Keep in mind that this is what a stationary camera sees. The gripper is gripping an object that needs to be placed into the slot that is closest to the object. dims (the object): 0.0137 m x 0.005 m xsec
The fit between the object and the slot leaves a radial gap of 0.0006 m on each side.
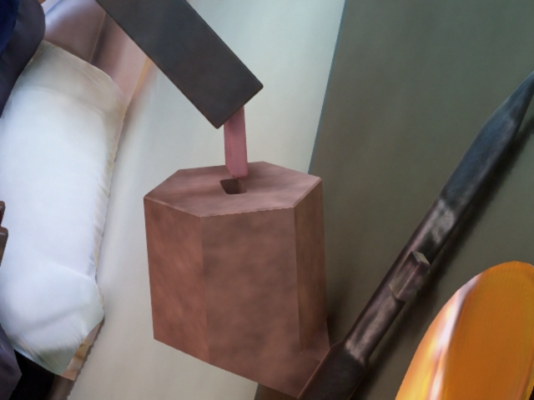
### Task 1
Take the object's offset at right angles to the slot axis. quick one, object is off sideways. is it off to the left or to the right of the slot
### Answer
to the right
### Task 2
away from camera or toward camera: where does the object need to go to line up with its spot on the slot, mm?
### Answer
toward camera, 10.3 mm
